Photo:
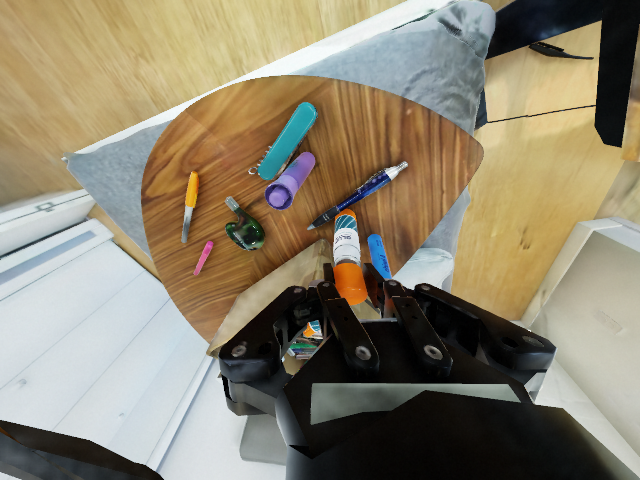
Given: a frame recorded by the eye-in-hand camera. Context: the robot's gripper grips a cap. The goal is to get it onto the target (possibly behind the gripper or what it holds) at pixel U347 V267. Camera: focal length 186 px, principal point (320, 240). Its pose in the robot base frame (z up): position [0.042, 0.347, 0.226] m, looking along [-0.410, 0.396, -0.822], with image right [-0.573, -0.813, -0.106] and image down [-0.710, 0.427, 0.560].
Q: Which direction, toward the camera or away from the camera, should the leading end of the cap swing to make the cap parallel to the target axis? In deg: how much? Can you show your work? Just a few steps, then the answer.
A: Leading end at (346, 272)
20 mm back along its center line: (349, 292)
If it were straight, that would be at (346, 289)
The difference has a component of 2.8 px away from the camera
At about 0.83 px/mm, that's 2.8 / 0.83 = 3.4 mm
Its tail end leans asin(3.4 / 20) = 10° that way, so its leading end points toward the camera
Final answer: away, 10°
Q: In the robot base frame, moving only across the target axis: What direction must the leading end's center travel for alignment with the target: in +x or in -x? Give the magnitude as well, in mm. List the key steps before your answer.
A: Move right ≈ 1.3 mm, along [-0.50, -0.87, 0.00]
Move away from the camera ≈ -2.0 mm, along [-0.87, 0.50, 0.00]
x: 1.3 × -0.5 + -2.0 × -0.87 = 1.1 mm
Final answer: +x, 1.1 mm
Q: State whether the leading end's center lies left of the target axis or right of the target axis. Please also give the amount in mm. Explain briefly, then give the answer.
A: Leading end at (346, 272), target at (347, 267)
Gap along the axis ≈ 4.3 mm
Pushed straight on, it lands at (346, 269)
Its miss has a component of 1.5 px left
Scale that way ≈ 1.1 px/mm
Offset = 1.5 / 1.1 = 1.4 mm
Final answer: left, 1.4 mm
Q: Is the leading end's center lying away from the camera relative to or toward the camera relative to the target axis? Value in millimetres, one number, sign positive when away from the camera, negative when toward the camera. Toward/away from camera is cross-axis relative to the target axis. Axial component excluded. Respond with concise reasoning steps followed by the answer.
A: Leading end at (346, 272), target at (347, 267)
Gap along the axis ≈ 4.3 mm
Pushed straight on, it lands at (346, 269)
Its miss has a component of 1.6 px away from the camera
Scale that way ≈ 0.81 px/mm
Offset = 1.6 / 0.81 = 2.0 mm
Final answer: 2.0
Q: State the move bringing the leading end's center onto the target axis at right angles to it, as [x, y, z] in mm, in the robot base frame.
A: [1.1, -2.2, 0.0]
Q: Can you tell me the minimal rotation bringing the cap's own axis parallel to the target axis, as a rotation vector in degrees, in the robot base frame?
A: [-1, 12, 0]
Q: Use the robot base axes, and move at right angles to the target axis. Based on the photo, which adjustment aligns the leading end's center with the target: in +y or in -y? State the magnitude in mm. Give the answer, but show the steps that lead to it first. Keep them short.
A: Move right ≈ 1.3 mm, along [-0.50, -0.87, 0.00]
Move away from the camera ≈ -2.0 mm, along [-0.87, 0.50, 0.00]
y: 1.3 × -0.87 + -2.0 × 0.5 = -2.1 mm
Final answer: -y, 2.1 mm
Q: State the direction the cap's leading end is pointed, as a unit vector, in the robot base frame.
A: [0.20, 0.02, -0.98]
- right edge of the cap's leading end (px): (361, 271)
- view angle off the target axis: 42°
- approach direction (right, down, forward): [0.11, -0.56, 0.82]
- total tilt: 12°
